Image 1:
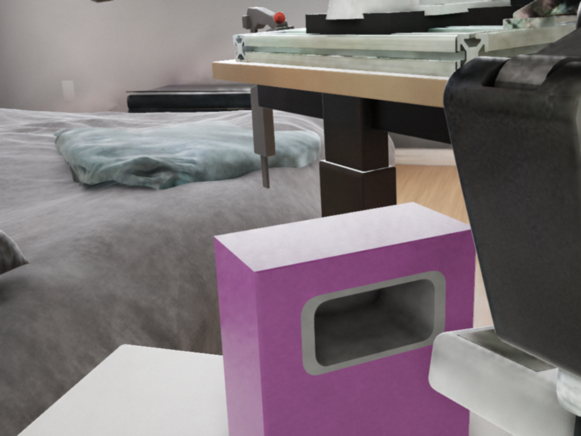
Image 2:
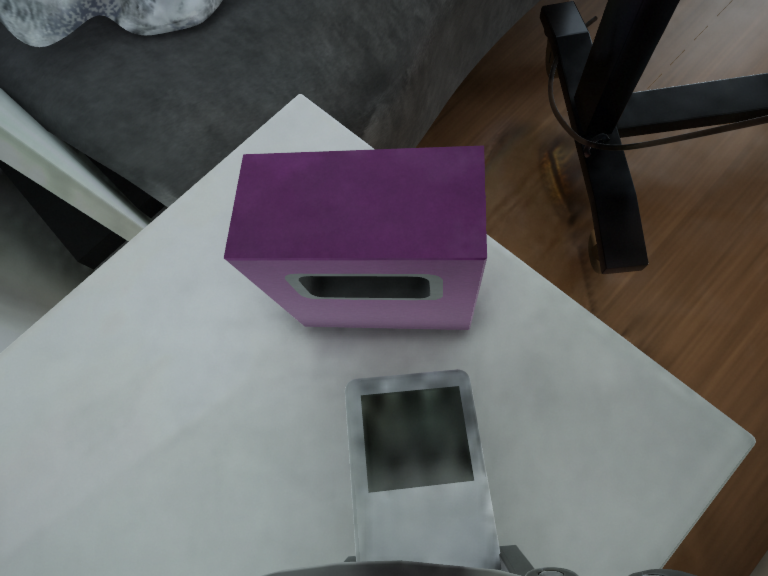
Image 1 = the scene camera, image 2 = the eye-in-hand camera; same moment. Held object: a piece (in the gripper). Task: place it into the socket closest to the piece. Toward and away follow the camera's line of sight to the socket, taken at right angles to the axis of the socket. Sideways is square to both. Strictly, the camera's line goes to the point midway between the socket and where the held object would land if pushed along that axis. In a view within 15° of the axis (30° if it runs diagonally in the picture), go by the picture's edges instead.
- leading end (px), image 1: (474, 350)
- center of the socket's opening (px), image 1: (376, 321)
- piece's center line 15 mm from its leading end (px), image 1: (512, 369)
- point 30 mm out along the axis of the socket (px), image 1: (427, 358)
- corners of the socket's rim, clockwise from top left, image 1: (313, 303), (435, 276), (433, 338), (315, 369)
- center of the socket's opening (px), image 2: (366, 287)
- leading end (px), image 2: (405, 376)
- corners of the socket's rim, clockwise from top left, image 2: (294, 276), (429, 276), (430, 298), (313, 297)
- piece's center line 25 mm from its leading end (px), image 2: (414, 454)
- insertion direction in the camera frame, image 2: [0.05, -0.94, 0.33]
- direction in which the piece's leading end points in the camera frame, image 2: [-0.10, -0.93, 0.36]
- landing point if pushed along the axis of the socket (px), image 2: (408, 288)
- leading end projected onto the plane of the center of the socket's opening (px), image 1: (415, 312)
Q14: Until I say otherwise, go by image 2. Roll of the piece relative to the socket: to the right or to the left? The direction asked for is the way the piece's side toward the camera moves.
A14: right
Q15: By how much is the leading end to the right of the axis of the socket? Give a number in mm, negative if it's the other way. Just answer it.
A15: +15.7
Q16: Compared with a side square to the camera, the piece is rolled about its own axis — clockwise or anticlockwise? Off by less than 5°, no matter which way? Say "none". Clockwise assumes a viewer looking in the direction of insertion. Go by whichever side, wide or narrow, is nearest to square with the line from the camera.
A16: clockwise
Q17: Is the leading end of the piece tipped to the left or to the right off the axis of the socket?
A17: left
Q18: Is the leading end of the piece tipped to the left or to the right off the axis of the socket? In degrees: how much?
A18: 9° left
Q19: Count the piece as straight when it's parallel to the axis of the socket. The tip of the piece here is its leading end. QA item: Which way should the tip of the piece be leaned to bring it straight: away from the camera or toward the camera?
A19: The tip should be leaned 2° toward the camera.
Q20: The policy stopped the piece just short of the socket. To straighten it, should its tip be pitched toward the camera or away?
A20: Its tip should be pitched toward the camera.
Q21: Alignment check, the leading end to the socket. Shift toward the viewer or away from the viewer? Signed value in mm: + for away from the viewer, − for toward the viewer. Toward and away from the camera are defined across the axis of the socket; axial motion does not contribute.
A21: +2.0
